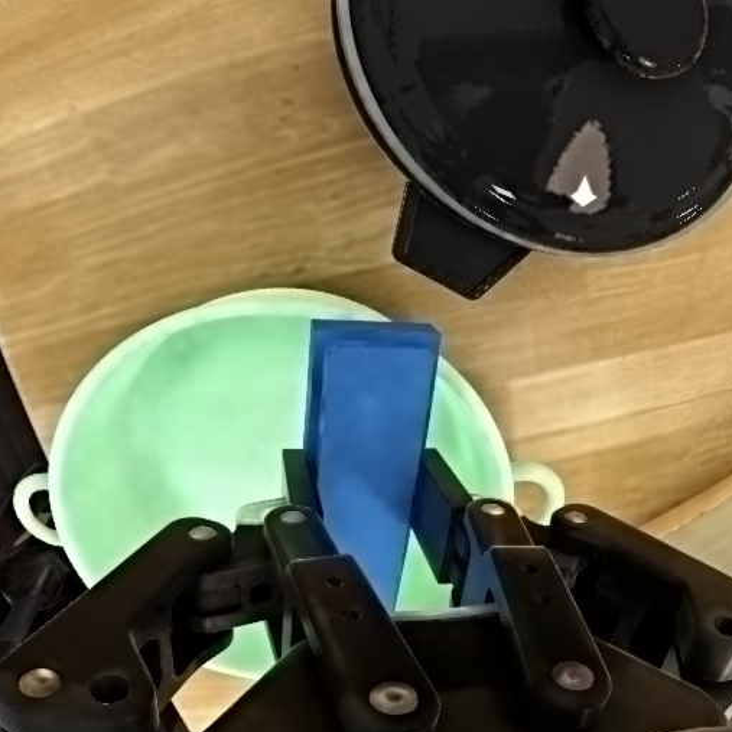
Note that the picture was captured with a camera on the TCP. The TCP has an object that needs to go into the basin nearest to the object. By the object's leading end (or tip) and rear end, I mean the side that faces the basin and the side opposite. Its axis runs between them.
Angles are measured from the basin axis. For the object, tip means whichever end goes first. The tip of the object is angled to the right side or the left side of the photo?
It is angled to the left side.
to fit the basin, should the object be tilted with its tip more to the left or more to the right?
right
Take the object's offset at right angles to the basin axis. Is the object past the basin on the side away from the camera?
No
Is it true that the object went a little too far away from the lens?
No
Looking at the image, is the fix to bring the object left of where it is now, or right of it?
The fix is to bring it left.
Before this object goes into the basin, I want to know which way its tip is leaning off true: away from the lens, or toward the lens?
Away from the lens
